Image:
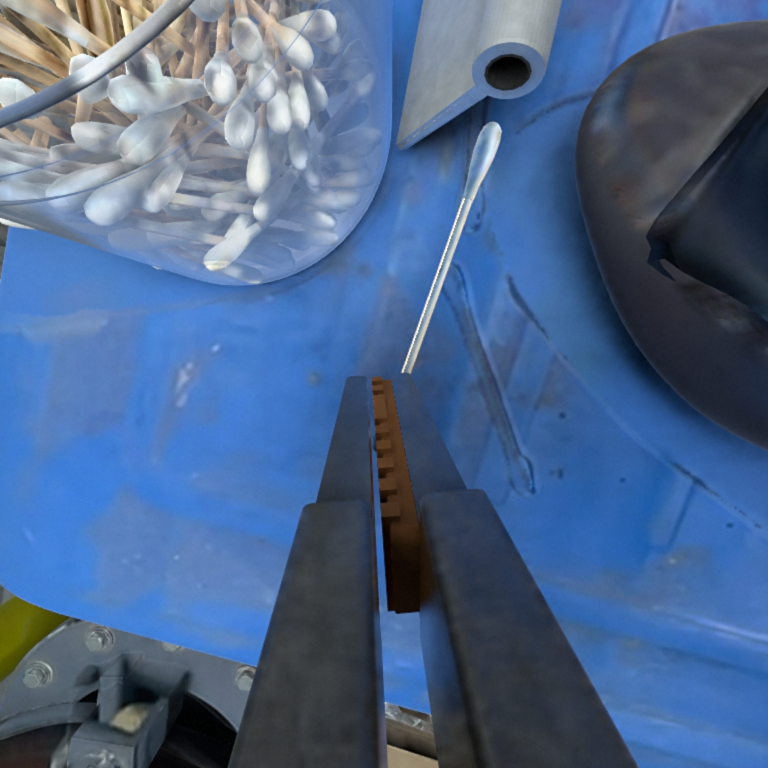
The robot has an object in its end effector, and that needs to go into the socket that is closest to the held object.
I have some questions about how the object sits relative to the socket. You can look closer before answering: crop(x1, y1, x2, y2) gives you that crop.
crop(380, 50, 650, 320)
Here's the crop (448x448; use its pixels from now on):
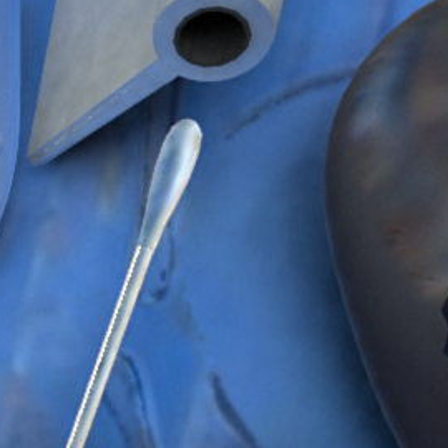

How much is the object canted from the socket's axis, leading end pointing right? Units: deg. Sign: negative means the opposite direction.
8

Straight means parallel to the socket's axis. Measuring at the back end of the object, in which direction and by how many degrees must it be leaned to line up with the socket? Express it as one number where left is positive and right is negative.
-8°

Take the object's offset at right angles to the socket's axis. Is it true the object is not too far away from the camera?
No

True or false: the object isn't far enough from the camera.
False
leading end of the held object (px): (189, 123)
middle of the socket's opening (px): (211, 38)
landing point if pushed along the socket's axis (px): (201, 71)
